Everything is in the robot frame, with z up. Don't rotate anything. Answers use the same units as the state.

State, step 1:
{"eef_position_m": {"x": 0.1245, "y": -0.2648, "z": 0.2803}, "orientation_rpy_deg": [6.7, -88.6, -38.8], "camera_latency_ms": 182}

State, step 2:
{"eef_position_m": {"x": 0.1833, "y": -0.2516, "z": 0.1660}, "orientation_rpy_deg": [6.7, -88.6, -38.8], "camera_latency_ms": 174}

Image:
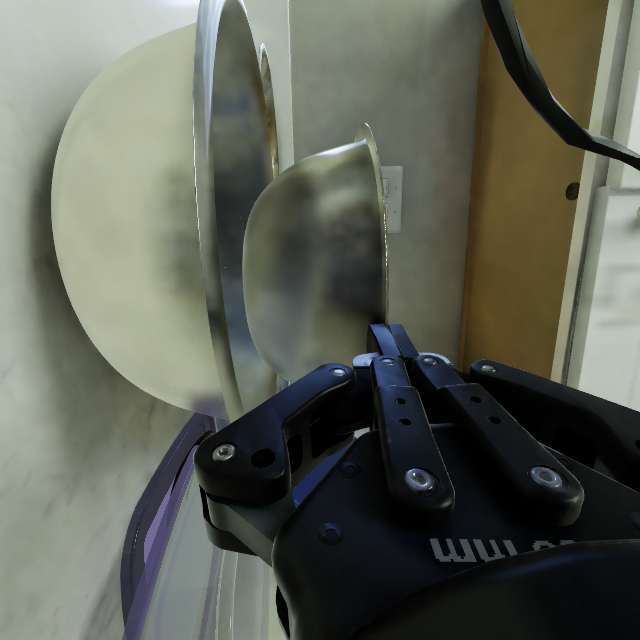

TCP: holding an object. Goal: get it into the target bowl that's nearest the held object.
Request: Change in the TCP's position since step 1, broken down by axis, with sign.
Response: {"x": 0.0588, "y": 0.0132, "z": -0.1143}
